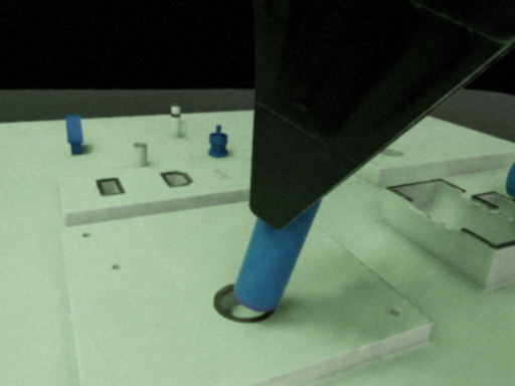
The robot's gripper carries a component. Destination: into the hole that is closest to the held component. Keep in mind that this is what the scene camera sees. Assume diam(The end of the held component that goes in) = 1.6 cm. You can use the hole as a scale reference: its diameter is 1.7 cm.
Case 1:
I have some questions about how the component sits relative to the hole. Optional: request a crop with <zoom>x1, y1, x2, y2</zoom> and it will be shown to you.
<zoom>160, 176, 370, 386</zoom>
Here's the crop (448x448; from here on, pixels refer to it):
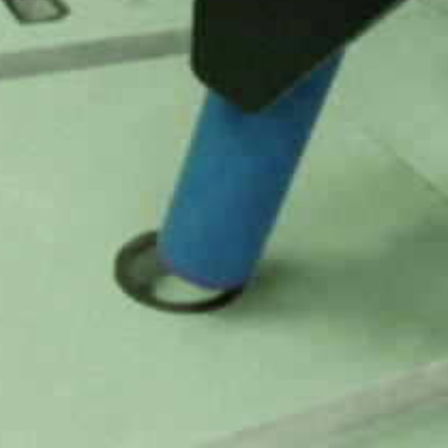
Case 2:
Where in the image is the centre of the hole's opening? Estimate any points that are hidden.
[182, 268]
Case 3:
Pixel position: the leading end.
[206, 254]
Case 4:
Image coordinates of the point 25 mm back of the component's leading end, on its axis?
[252, 126]
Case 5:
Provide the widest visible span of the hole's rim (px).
106 px
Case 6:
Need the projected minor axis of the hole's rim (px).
66 px
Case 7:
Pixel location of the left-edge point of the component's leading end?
[156, 242]
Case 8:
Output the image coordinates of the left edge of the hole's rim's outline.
[129, 265]
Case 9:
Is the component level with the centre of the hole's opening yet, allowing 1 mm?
No
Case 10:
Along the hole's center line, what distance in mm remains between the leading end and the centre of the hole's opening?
6.1 mm
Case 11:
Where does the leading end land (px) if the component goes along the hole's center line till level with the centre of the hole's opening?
[204, 285]
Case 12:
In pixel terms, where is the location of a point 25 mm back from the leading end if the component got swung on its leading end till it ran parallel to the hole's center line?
[215, 112]
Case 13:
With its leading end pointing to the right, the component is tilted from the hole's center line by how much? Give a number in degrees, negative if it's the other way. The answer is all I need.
-12
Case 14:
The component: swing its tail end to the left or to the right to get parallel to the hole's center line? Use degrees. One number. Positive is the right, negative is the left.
-12
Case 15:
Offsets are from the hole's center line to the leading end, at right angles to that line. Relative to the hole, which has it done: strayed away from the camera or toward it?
toward
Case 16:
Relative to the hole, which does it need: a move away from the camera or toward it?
away
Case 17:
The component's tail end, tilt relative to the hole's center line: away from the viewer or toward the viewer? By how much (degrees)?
Toward, 6°
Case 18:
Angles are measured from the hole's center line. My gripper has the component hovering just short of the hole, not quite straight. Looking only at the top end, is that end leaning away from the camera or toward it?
Toward the camera.
